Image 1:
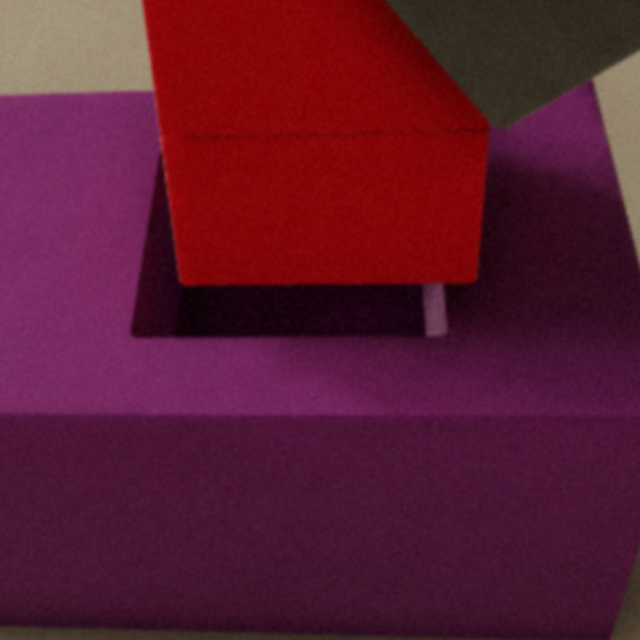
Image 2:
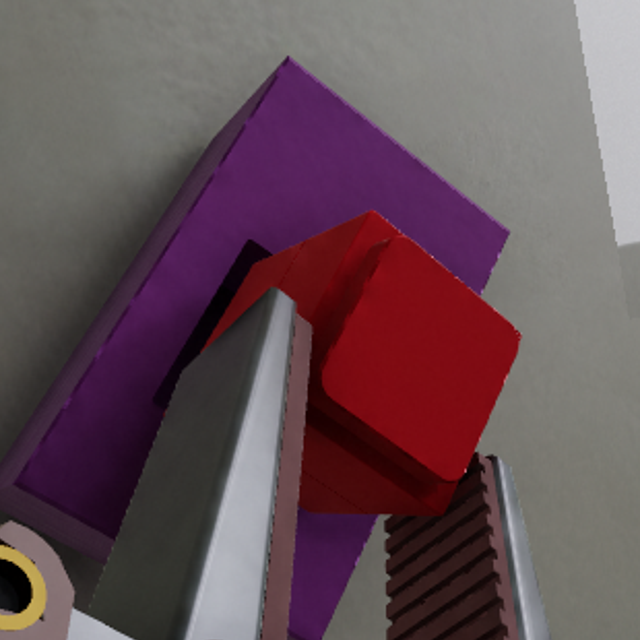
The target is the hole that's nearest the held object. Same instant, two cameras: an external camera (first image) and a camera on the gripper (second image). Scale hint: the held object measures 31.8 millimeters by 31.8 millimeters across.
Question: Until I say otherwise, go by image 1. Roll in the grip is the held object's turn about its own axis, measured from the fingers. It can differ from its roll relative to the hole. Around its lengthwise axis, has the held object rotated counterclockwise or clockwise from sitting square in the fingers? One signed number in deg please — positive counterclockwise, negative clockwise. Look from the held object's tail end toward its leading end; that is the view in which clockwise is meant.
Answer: 0
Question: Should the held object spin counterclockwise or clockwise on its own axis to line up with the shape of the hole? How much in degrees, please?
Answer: 0°
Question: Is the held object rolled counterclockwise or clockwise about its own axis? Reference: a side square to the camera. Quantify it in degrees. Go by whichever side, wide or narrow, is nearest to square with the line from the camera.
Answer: clockwise, 2°
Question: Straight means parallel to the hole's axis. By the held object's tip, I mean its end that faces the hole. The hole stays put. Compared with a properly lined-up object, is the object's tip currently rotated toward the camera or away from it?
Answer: The tip is rotated 5° toward the camera.
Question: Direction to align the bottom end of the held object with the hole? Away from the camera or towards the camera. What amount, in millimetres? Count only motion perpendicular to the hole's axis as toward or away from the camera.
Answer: 0 mm
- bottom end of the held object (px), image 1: (327, 197)
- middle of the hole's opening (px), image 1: (290, 228)
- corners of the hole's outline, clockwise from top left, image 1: (161, 140), (429, 133), (447, 336), (129, 337)
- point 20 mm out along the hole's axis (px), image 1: (282, 93)
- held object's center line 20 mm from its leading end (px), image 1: (324, 44)
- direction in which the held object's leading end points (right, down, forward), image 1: [0.09, 0.75, 0.66]
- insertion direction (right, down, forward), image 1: [0.09, 0.69, 0.72]
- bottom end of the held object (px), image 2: (283, 388)
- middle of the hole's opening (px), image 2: (283, 370)
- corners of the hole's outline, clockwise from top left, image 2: (248, 237), (399, 342), (319, 504), (150, 401)
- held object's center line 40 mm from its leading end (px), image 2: (414, 361)
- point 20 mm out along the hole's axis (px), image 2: (331, 350)
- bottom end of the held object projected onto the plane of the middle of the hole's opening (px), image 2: (272, 392)
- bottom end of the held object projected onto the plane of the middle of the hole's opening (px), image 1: (328, 226)
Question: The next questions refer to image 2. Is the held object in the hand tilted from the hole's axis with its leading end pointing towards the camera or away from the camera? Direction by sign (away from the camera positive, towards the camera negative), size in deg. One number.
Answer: -3
